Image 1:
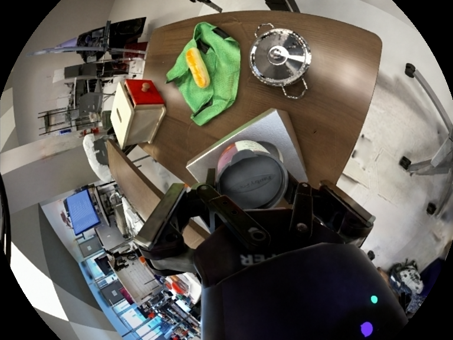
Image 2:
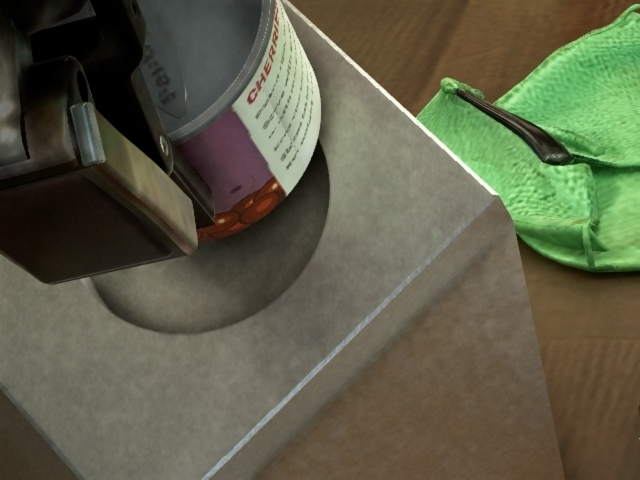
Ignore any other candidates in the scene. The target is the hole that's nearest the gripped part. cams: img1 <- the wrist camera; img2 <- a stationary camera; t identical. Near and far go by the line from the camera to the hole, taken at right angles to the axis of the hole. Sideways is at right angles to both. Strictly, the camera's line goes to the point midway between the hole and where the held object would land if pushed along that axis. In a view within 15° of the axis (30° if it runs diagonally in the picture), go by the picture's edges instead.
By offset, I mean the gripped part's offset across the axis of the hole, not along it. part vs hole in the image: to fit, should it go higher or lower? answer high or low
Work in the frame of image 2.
low
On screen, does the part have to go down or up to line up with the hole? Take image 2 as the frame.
Down
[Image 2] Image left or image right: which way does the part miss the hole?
Image right
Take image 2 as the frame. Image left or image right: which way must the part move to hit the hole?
Image left
